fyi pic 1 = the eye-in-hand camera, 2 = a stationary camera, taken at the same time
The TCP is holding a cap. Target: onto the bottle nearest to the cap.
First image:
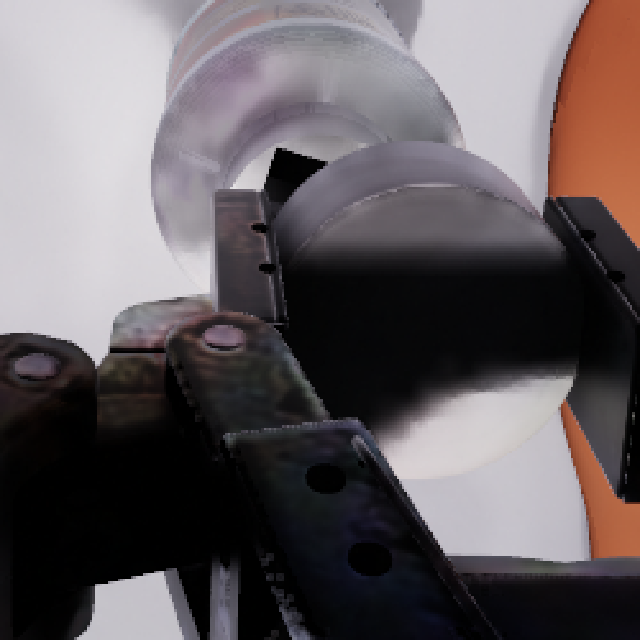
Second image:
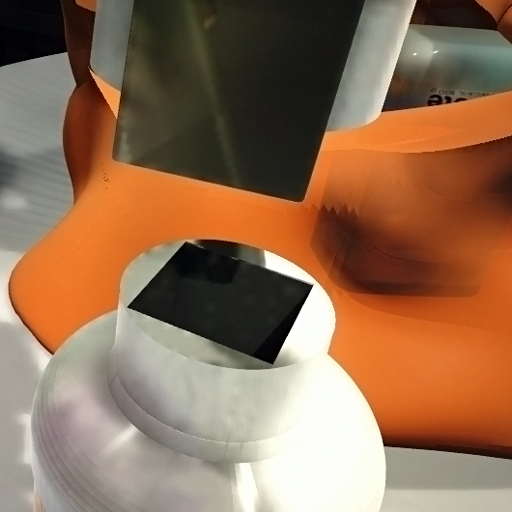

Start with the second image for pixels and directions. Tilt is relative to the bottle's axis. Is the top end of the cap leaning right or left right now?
Right
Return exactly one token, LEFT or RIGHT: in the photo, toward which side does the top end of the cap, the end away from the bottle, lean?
RIGHT
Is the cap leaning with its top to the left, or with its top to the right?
Top to the right
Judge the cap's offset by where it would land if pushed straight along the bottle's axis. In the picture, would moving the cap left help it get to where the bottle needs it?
No
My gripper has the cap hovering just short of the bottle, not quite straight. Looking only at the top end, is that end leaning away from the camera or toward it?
Away from the camera.
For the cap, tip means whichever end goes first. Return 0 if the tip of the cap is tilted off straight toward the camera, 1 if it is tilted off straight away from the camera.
0
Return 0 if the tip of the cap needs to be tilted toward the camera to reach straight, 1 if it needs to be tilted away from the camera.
1
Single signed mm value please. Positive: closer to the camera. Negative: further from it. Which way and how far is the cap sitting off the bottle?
-9
